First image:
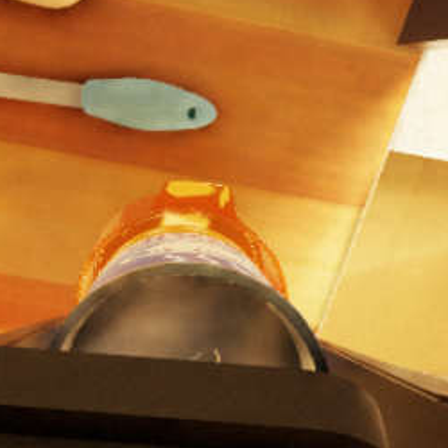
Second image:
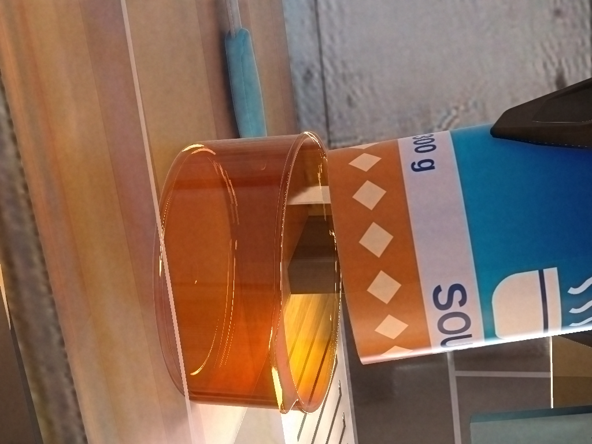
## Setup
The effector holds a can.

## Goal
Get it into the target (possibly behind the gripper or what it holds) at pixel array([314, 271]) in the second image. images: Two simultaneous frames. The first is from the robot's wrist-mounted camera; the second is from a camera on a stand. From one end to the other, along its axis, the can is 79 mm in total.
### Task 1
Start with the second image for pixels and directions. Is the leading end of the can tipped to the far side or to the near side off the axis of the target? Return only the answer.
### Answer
near side
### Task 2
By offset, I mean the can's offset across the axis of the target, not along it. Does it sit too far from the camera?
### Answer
Yes.
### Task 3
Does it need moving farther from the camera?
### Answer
No.
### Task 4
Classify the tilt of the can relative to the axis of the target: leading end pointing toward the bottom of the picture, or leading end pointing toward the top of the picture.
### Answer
down
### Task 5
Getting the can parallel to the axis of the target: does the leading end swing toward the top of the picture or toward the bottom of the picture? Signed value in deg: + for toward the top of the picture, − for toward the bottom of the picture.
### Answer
9
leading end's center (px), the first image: [179, 311]
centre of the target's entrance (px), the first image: [180, 312]
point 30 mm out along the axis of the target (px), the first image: [184, 353]
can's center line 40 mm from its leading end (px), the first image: [180, 347]
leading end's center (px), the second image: [345, 257]
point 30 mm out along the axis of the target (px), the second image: [413, 271]
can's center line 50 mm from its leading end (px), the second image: [511, 230]
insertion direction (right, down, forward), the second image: [-0.97, 0.01, 0.23]
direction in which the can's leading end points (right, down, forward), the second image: [-0.98, 0.16, 0.09]
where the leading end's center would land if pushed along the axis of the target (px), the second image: [316, 257]
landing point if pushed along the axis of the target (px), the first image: [178, 300]
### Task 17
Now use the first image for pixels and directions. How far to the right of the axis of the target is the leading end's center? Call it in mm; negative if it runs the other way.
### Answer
-0.6
